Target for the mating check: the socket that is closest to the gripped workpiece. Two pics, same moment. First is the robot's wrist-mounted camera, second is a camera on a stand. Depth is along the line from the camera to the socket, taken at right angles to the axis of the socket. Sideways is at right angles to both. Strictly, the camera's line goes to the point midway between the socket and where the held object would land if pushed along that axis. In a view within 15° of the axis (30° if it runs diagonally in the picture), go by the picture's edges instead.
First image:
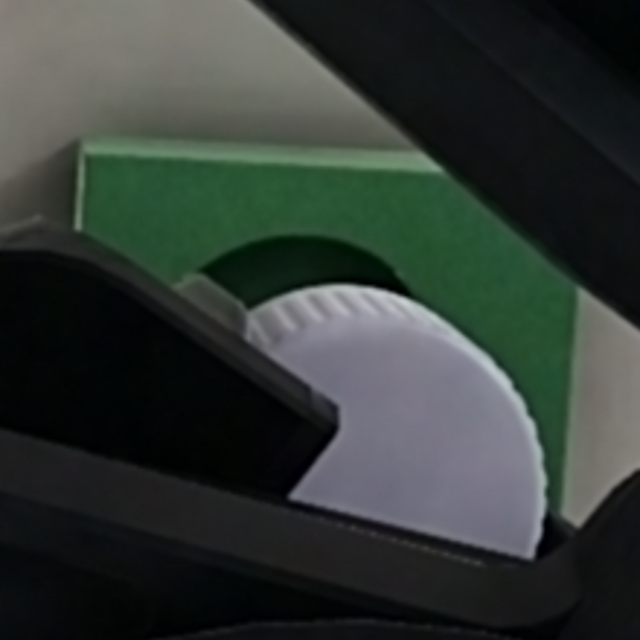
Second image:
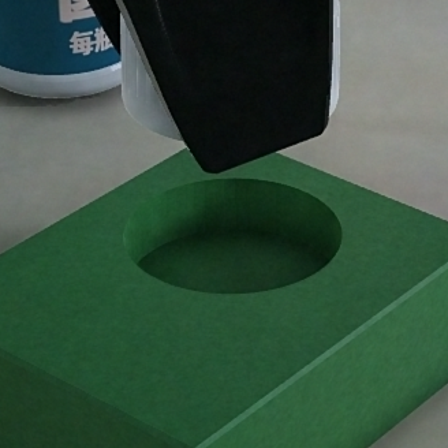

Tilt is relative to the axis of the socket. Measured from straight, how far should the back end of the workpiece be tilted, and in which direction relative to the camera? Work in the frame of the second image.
2.2°, toward the camera
